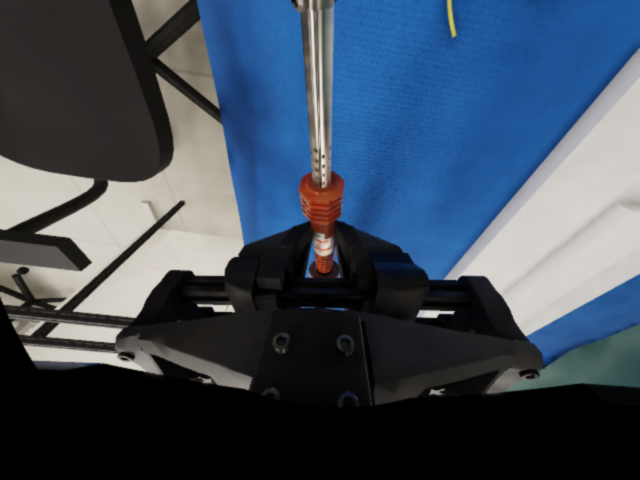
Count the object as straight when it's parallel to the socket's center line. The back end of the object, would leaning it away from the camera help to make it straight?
Yes

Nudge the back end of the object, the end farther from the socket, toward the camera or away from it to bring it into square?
Away from it
